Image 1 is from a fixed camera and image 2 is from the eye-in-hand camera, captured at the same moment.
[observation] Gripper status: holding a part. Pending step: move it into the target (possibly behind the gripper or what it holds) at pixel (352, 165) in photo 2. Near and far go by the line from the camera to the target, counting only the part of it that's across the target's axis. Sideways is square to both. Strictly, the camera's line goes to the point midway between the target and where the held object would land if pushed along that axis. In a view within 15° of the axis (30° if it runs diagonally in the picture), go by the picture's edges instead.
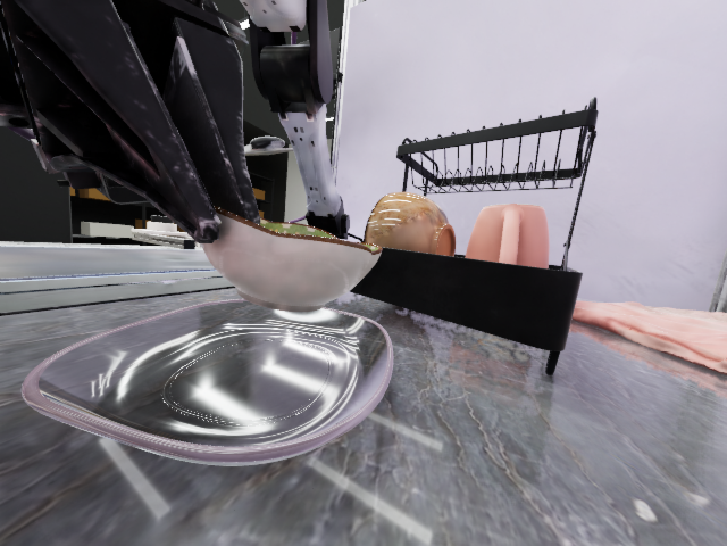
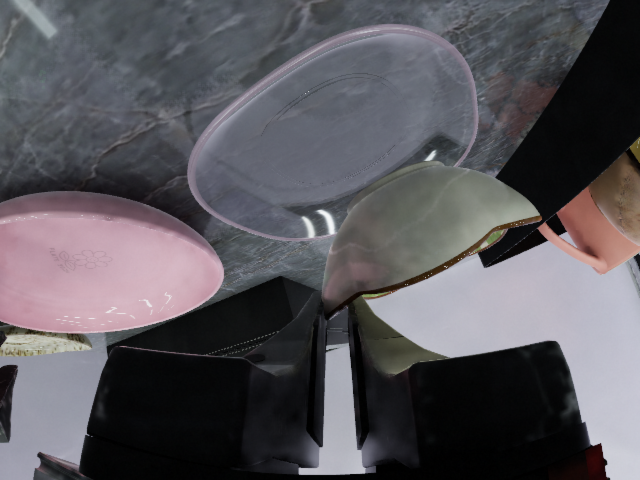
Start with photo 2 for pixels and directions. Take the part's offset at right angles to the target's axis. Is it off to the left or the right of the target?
right

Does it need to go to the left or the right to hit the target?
left

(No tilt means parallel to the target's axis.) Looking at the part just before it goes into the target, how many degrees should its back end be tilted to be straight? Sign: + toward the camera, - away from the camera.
+9.3°

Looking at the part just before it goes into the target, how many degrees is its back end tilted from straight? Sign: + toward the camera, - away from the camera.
-9.3°

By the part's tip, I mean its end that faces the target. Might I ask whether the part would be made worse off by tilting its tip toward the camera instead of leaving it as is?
Yes

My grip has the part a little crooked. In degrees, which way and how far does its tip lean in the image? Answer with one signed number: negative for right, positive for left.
1.6°
